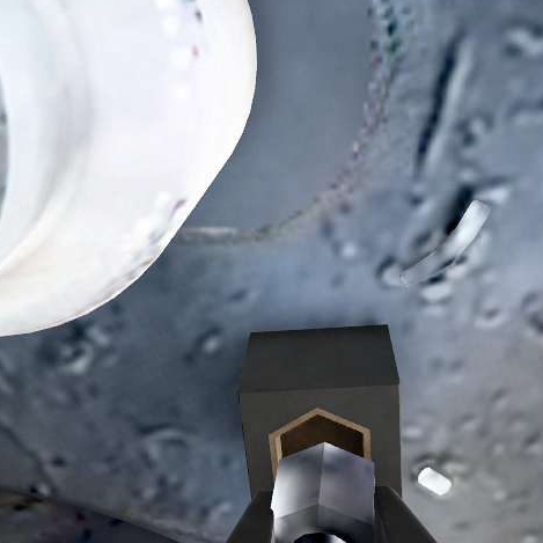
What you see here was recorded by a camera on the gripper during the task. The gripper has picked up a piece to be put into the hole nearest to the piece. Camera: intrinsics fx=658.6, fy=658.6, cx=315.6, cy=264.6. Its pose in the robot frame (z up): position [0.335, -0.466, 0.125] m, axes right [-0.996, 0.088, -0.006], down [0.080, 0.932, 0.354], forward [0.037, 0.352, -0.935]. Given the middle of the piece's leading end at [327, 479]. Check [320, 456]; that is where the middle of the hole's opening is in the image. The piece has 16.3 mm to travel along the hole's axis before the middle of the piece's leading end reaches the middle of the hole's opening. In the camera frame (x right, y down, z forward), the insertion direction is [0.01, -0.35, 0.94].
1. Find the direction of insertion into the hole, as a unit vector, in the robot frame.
[0.00, 0.00, -1.00]
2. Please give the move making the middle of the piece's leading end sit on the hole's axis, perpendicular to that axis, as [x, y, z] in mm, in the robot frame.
[1.7, 7.8, 0.0]
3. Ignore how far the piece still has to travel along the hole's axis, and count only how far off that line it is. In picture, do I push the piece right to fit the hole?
No
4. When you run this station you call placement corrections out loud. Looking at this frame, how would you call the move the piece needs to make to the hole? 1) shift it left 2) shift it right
1
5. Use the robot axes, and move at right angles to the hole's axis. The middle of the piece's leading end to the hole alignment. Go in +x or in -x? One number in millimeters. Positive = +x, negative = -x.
1.7
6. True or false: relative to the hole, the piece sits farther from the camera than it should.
False
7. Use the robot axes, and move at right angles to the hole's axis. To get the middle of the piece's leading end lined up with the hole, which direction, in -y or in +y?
+y
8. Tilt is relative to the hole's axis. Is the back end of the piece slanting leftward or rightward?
It slants leftward.
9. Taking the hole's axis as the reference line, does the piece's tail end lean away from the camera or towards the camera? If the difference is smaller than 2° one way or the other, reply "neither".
Away
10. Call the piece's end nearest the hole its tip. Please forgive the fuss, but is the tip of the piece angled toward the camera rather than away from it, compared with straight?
Yes
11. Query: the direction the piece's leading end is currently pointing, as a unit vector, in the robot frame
[-0.10, -0.21, -0.97]
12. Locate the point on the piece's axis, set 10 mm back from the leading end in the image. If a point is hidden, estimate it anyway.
[322, 535]
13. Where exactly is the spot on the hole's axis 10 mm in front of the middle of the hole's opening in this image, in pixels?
[320, 493]
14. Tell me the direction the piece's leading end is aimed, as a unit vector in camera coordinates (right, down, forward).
[0.09, -0.55, 0.83]
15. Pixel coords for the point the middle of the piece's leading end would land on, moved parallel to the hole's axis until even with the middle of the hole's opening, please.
[326, 419]
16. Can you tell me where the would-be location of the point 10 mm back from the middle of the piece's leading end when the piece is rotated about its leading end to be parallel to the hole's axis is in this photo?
[328, 524]
